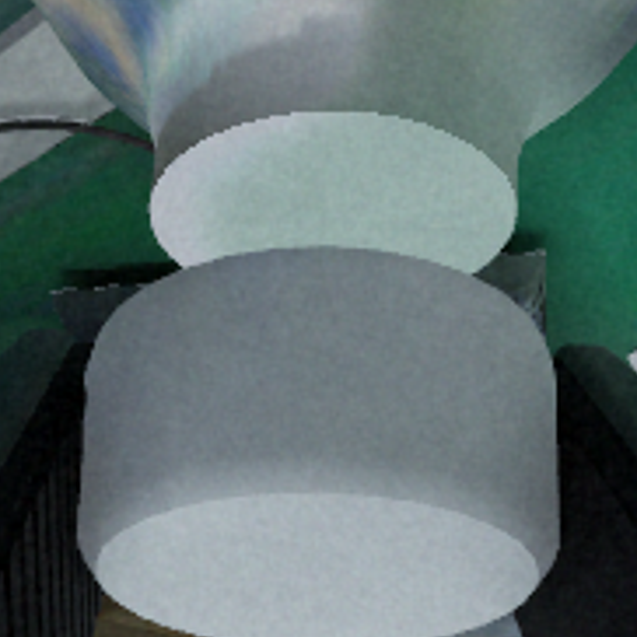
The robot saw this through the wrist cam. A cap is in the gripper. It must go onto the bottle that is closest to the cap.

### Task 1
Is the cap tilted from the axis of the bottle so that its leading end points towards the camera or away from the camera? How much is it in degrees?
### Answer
Away, 5°

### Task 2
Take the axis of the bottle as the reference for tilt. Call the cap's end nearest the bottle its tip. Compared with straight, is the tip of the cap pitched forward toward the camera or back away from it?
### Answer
The tip is pitched back away from the camera.

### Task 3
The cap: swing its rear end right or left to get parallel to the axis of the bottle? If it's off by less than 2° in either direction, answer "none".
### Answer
none

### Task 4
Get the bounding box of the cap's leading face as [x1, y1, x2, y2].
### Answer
[88, 243, 550, 476]

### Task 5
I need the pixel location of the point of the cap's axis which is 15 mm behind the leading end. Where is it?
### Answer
(315, 557)

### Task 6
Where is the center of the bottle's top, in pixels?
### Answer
(331, 223)

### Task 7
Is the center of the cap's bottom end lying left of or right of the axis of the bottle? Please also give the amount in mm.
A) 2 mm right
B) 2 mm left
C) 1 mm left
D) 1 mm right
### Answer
C

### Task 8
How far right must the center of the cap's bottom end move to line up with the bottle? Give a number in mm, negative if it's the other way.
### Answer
1

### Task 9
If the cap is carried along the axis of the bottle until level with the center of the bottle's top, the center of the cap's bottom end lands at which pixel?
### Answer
(321, 209)

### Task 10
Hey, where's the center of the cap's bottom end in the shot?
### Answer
(317, 378)

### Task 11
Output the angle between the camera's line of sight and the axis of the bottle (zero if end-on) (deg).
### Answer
59°

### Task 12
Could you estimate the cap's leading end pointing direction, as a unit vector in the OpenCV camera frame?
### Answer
[0.03, -0.93, 0.36]

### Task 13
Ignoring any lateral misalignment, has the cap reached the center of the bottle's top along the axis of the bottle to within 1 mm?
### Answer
No

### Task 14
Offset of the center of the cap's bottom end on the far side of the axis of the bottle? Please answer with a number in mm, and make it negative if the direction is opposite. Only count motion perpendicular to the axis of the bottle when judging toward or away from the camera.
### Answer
-2
